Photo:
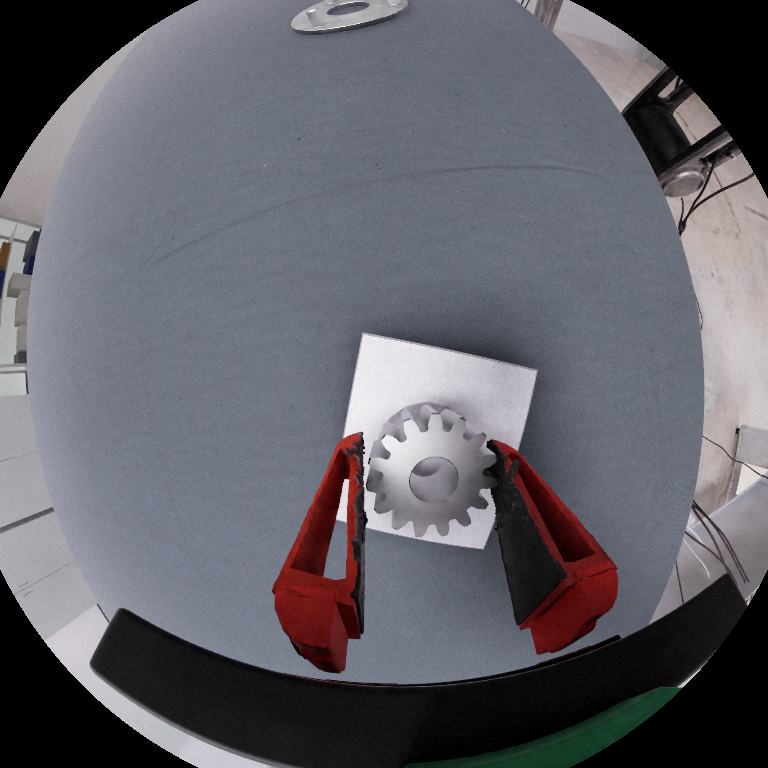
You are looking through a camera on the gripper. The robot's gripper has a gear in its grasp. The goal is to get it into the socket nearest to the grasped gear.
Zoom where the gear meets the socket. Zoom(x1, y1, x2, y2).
zoom(300, 330, 500, 530)
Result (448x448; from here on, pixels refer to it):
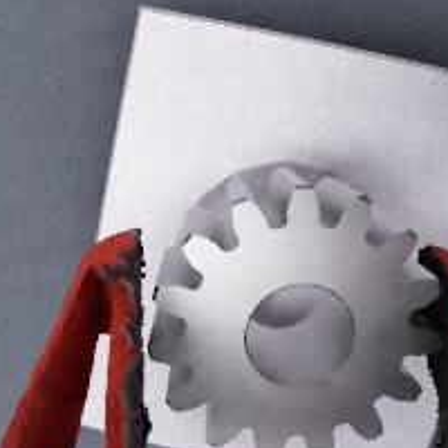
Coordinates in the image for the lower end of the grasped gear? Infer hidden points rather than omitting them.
(279, 287)
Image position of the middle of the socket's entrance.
(284, 273)
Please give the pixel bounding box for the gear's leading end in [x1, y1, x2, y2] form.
[159, 168, 395, 395]
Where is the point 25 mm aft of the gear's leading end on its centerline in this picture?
(299, 335)
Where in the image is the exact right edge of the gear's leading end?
(396, 277)
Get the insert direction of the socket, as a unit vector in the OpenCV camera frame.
[0.13, -0.06, 0.99]
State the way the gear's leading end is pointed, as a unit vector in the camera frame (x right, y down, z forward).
[0.02, -0.02, 1.00]
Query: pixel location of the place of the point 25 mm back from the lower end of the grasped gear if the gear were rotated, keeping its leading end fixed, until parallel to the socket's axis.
(280, 342)
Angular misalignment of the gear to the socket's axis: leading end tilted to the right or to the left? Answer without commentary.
Left
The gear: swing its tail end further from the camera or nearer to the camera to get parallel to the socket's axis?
Further
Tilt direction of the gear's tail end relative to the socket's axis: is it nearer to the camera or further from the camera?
Nearer
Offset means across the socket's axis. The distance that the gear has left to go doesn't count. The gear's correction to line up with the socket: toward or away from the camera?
Away
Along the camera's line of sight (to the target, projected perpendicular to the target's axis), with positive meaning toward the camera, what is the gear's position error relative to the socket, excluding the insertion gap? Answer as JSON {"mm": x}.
{"mm": 2.2}
